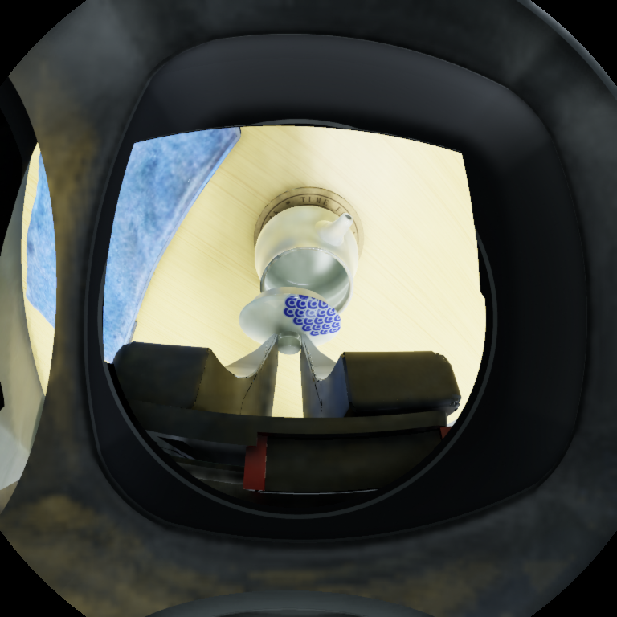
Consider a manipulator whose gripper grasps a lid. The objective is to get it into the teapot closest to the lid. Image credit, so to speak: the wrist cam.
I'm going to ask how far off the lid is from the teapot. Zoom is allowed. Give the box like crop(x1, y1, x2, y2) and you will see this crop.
crop(170, 190, 360, 380)
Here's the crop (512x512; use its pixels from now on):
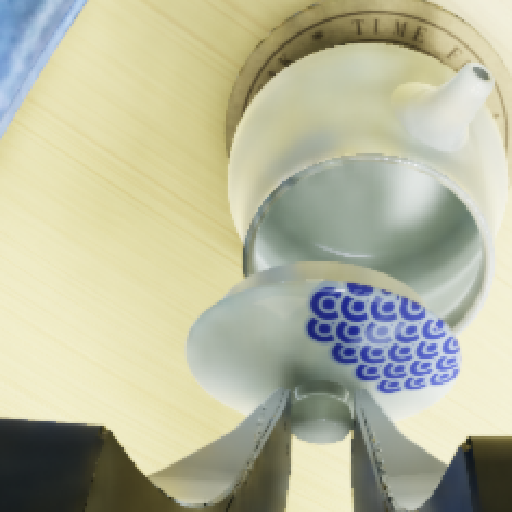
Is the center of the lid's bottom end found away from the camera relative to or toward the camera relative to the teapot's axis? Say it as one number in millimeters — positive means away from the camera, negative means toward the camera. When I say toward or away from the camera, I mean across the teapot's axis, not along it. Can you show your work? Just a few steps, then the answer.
Leading end at (324, 327), teapot at (368, 271)
Gap along the axis ≈ 11.8 mm
Pushed straight in, it lands at (326, 299)
Its miss has a component of 28.4 px away from the camera
Scale that way ≈ 3.35 px/mm
Offset = 28.4 / 3.35 = 8.5 mm
Final answer: 8.5
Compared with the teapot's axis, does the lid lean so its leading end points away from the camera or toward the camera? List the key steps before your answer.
Leading end at (324, 327)
20 mm back along its center line: (321, 401)
If it were straight, that would be at (320, 383)
The difference has a component of 21.2 px away from the camera
At about 3.36 px/mm, that's 21.2 / 3.36 = 6.3 mm
Its rear end leans asin(6.3 / 20) = 18° that way, so its leading end points toward the camera
Final answer: Toward
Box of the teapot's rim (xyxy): [250, 162, 485, 362]
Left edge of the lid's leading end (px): (217, 323)
